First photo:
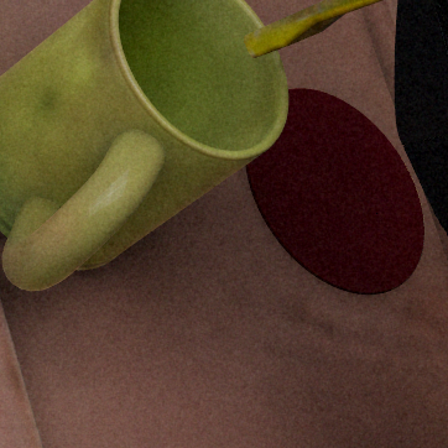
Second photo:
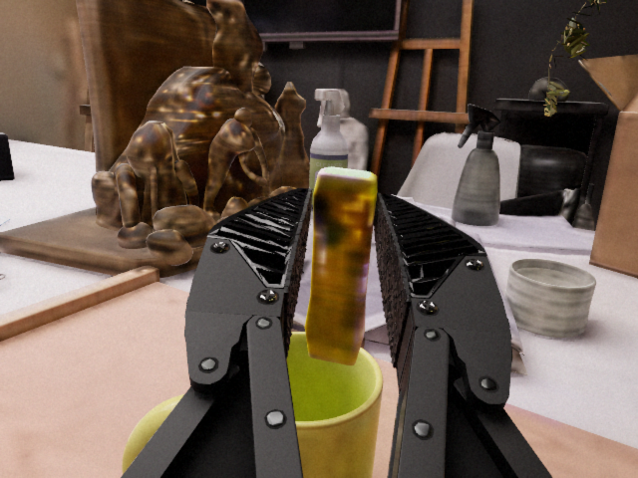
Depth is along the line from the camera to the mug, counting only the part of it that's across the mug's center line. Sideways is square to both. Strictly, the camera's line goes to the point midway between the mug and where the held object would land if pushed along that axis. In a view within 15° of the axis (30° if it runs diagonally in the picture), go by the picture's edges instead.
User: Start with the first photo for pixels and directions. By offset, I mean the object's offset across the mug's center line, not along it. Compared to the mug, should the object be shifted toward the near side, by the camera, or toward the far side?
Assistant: Toward the near side, 14.2 mm.

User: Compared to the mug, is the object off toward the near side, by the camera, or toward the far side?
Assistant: Toward the far side, 14.2 mm.

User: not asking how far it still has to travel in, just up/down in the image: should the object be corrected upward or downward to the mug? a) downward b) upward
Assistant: b

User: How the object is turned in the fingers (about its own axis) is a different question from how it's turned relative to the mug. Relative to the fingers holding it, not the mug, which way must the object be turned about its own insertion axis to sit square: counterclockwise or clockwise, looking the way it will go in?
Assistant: Counterclockwise

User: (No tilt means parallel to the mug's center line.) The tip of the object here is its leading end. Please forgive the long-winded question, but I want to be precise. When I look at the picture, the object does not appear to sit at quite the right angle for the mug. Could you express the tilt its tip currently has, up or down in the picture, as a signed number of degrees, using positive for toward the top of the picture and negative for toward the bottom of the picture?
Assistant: +12.3°
